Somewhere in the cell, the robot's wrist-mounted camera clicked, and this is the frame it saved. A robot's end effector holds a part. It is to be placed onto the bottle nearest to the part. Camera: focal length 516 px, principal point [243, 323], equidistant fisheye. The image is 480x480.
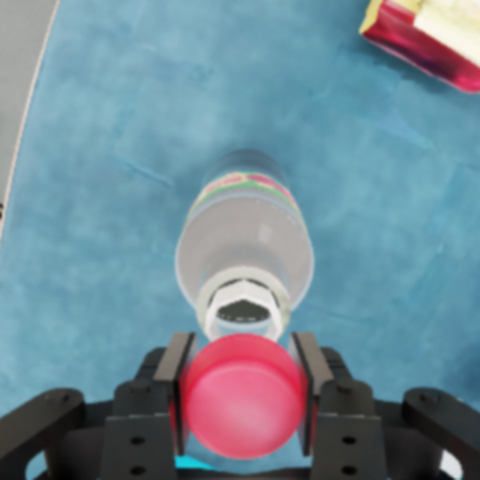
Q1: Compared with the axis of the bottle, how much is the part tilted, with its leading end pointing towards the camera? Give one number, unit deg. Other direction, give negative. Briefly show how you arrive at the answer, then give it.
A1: Leading end at [243, 385]
10 mm back along its center line: [243, 402]
If it were straight, that would be at [243, 406]
The difference has a component of 3.8 px closer to the camera
At about 3.16 px/mm, that's 3.8 / 3.16 = 1.2 mm
Its rear end leans asin(1.2 / 10) = 7° that way, so its leading end points farther from the camera
=> -7
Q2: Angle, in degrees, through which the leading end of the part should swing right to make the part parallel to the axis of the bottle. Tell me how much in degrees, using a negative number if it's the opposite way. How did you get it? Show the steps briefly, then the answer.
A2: Leading end at [243, 385]
10 mm back along its center line: [243, 402]
If it were straight, that would be at [243, 406]
The difference has a component of 0.3 px right
At about 3.91 px/mm, that's 0.3 / 3.91 = 0.1 mm
Its rear end leans asin(0.1 / 10) = 1° that way, so its leading end points left
=> 1
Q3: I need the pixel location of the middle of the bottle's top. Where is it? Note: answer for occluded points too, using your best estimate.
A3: [243, 329]
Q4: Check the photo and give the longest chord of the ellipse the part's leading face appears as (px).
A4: 112 px
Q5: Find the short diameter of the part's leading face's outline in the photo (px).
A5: 100 px
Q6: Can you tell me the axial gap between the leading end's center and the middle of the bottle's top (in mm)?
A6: 31.9 mm
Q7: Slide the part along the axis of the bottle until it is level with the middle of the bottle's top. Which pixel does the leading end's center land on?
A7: [244, 331]
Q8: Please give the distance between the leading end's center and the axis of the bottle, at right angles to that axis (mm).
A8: 0.7 mm
